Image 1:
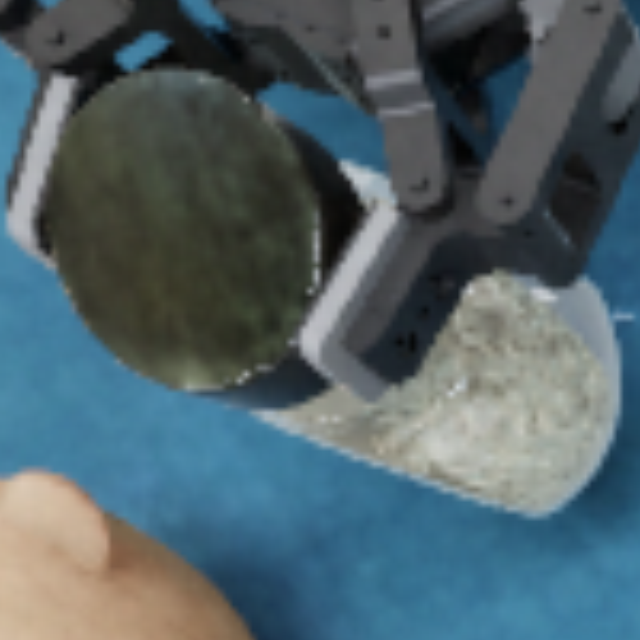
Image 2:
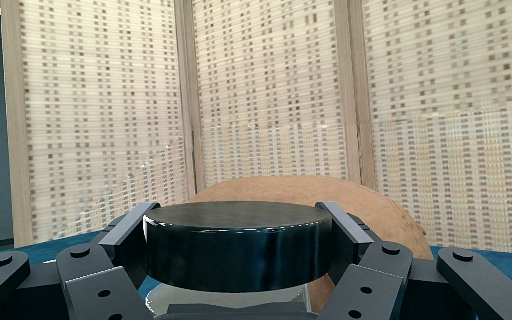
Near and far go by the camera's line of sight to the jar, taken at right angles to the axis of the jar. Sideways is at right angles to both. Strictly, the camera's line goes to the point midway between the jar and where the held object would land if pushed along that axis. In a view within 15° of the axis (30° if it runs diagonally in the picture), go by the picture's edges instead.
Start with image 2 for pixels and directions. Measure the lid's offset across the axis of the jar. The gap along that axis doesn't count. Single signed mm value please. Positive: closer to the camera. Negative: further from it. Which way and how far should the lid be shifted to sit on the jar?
-3.0
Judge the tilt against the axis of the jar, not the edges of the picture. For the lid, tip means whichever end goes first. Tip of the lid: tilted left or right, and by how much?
Left by 5.3°
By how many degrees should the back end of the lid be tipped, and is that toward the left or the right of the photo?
5.3°, toward the left.
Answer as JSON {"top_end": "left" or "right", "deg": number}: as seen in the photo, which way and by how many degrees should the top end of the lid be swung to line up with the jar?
{"top_end": "left", "deg": 5.3}
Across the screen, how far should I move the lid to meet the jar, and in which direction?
4.6 mm to the left
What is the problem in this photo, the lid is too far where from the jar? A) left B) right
B
